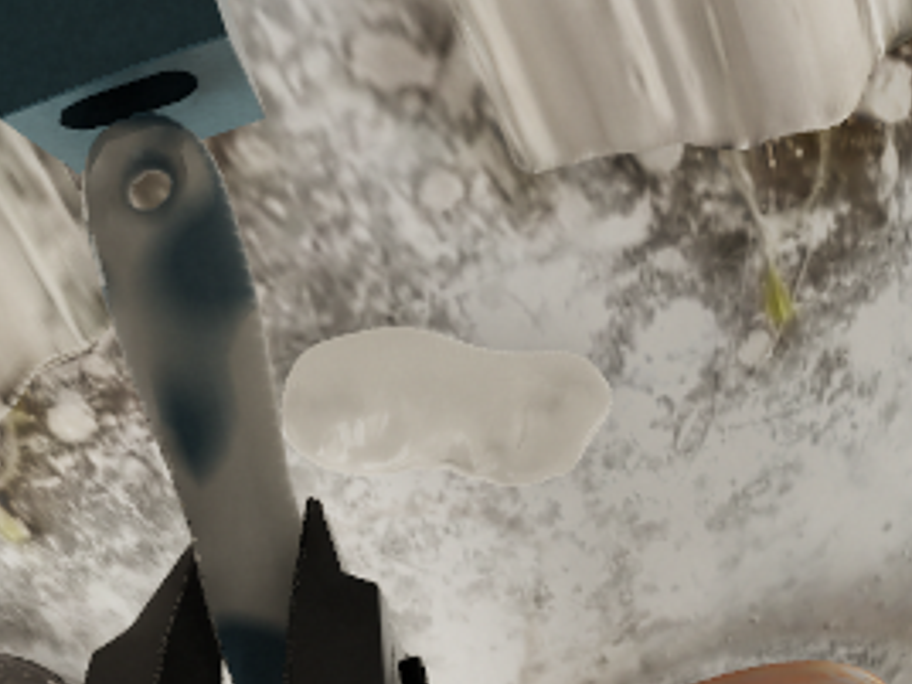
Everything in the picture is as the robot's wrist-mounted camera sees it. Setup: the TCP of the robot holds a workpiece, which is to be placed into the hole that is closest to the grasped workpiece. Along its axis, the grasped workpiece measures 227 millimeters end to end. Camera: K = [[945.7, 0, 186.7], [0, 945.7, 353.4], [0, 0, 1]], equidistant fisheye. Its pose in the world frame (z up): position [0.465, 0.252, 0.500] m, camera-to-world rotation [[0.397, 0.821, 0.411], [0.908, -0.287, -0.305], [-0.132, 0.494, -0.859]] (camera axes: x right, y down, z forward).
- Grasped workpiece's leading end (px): (131, 121)
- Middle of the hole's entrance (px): (128, 101)
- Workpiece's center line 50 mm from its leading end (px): (209, 384)
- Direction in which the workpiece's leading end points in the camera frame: [-0.28, -0.94, 0.18]
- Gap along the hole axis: 3 mm
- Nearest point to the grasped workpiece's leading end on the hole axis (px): (132, 116)
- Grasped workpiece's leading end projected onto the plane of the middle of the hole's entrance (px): (126, 106)
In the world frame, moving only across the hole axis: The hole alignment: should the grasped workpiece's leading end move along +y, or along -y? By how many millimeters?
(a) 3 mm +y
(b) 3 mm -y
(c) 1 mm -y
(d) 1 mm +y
d
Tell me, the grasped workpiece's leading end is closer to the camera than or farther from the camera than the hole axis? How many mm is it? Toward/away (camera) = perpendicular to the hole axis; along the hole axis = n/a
Farther, 2 mm
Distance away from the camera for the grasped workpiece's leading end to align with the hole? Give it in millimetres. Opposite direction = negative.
-2
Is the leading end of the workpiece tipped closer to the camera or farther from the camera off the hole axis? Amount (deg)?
Farther, 5°
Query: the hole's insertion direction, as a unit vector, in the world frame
[-0.86, 0.00, -0.52]
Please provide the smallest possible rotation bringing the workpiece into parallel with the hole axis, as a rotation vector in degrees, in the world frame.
[1, 5, -2]
